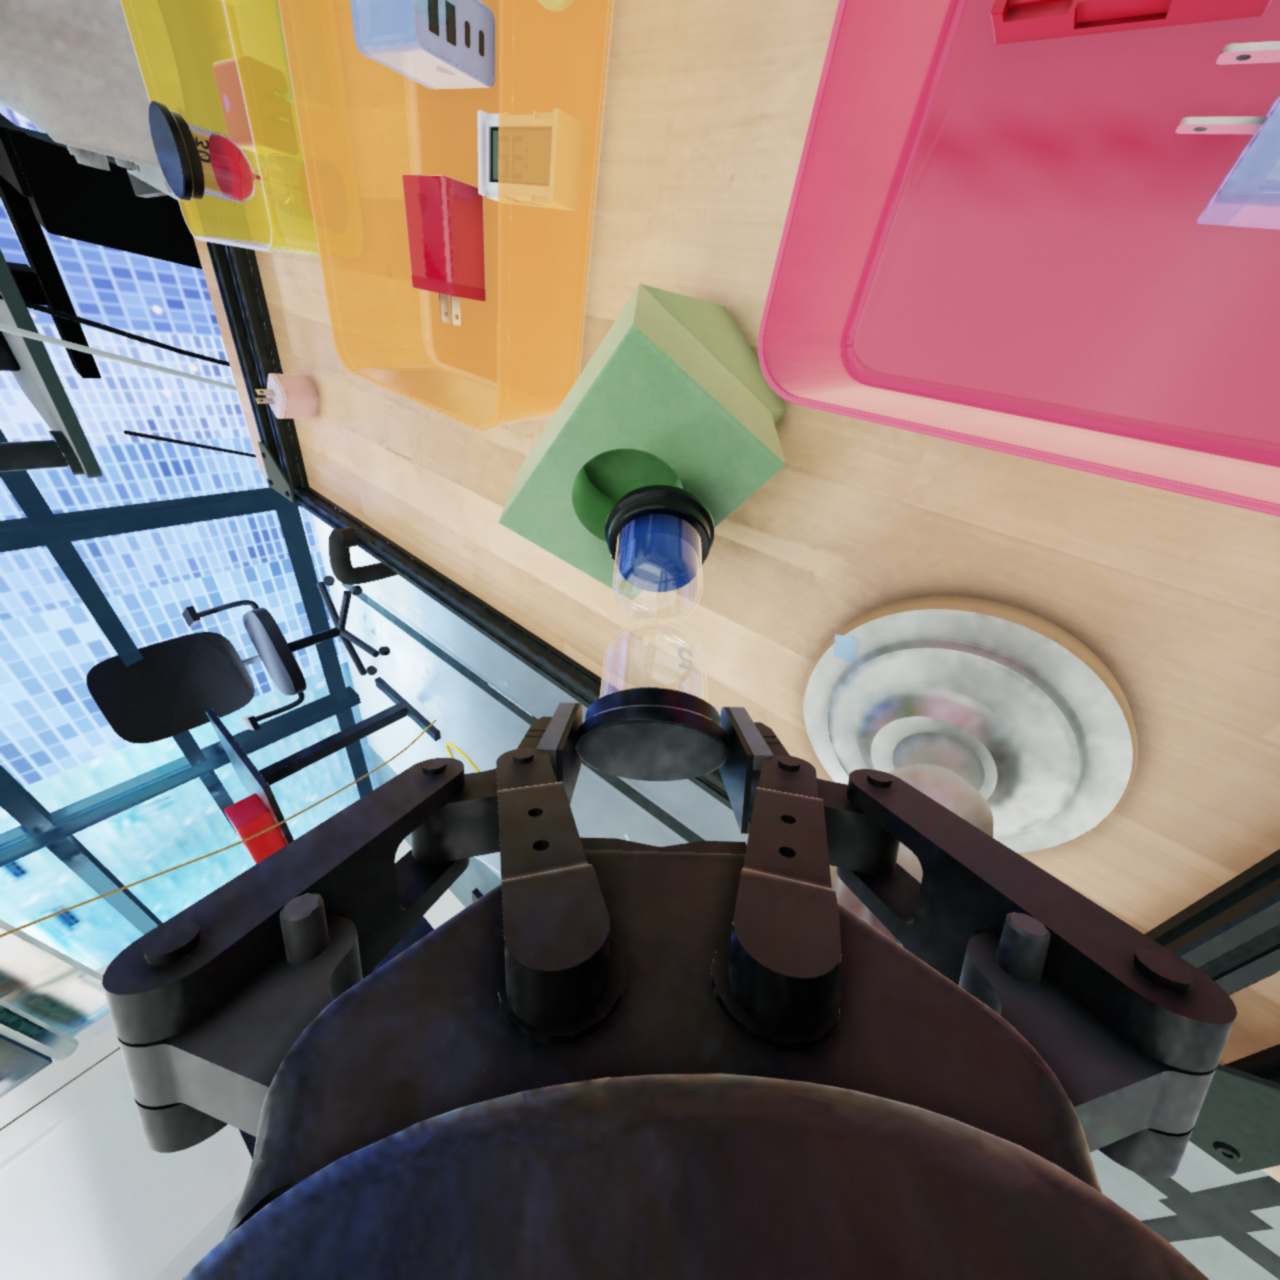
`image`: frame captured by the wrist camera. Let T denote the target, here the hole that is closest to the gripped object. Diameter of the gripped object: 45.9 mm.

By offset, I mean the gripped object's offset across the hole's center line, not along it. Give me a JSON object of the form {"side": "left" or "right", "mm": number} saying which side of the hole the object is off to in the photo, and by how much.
{"side": "right", "mm": 14.2}
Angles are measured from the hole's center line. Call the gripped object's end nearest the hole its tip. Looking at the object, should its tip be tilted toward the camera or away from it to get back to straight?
away
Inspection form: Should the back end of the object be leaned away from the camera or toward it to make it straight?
The back end should be leaned 3.6° toward the camera.
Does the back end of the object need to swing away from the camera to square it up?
No
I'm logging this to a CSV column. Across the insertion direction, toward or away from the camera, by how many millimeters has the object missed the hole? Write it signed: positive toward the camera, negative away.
-6.9
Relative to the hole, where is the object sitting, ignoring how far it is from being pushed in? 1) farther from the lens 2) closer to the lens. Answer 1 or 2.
1
